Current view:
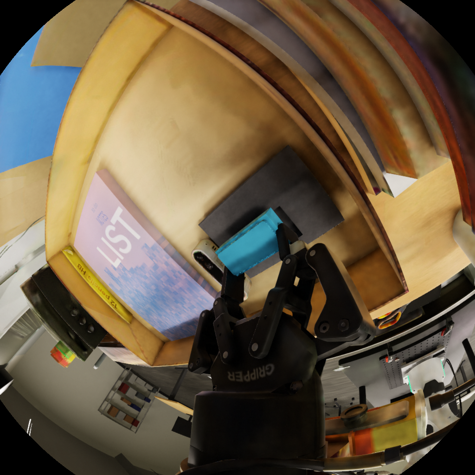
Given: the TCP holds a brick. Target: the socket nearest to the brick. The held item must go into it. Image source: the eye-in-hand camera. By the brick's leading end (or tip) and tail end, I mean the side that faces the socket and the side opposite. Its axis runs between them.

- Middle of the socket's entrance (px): (264, 239)
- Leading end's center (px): (255, 239)
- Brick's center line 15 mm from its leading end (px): (250, 246)
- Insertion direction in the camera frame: [0.26, -0.46, 0.85]
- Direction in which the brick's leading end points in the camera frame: [0.35, -0.40, 0.85]
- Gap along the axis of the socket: 1.17 cm
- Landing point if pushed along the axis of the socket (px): (257, 234)
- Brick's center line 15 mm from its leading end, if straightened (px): (252, 247)

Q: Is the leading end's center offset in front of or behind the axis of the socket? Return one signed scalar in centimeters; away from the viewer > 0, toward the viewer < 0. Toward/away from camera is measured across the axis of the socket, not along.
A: -0.35

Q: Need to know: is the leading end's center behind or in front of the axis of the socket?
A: In front

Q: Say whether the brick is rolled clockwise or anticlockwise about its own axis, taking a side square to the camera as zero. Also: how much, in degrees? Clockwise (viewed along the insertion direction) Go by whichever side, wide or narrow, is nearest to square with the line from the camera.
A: 19° clockwise

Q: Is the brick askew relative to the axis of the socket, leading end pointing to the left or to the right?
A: Right

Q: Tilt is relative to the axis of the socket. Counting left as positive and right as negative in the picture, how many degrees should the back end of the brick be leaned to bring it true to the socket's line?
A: -6°
